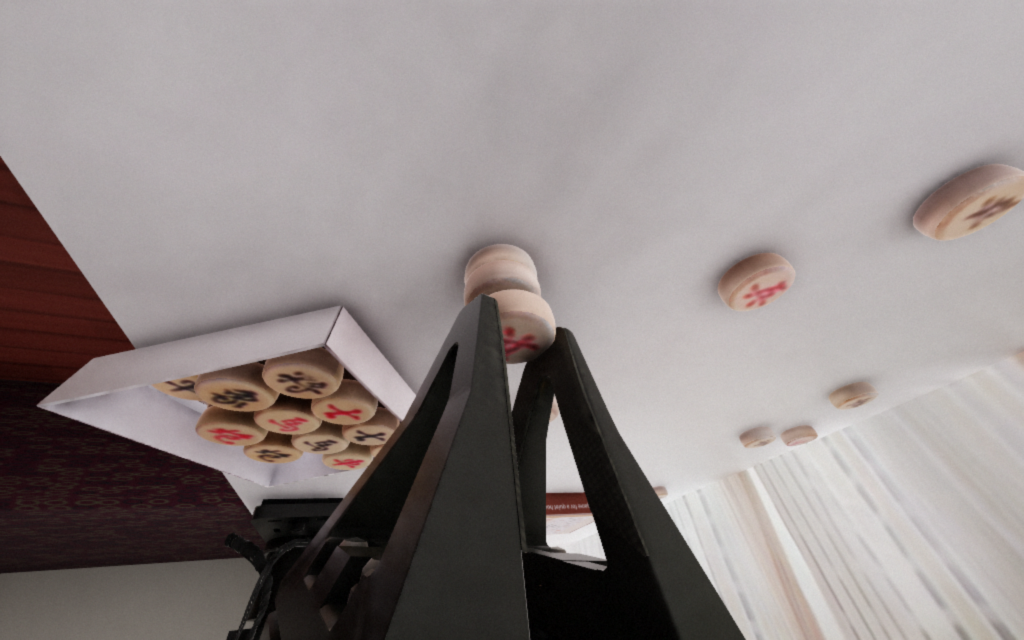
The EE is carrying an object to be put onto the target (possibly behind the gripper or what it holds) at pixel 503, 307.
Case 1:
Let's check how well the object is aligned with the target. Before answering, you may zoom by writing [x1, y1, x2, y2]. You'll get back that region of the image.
[420, 210, 590, 380]
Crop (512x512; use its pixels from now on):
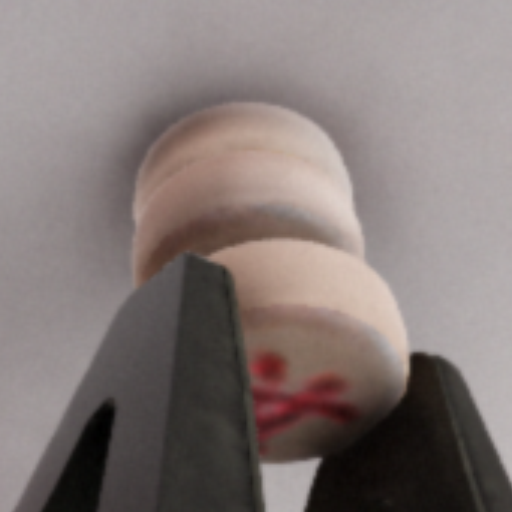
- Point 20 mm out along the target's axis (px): (271, 436)

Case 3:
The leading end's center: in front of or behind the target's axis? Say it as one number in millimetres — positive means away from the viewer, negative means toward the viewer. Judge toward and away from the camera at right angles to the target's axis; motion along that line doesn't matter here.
-1.8

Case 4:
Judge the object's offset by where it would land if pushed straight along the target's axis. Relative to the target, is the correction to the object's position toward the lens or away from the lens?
Away from the lens
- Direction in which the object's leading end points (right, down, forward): [-0.06, -0.74, 0.67]
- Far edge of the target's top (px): (263, 365)
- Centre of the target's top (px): (252, 292)
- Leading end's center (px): (274, 323)
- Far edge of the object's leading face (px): (284, 398)
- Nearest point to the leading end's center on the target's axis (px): (258, 336)
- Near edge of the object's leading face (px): (262, 232)
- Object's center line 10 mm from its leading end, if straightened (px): (285, 396)
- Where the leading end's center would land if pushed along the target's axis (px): (267, 278)

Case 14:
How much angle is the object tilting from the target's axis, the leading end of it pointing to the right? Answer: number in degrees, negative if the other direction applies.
3

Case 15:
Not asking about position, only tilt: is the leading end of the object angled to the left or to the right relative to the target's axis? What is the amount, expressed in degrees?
3° right
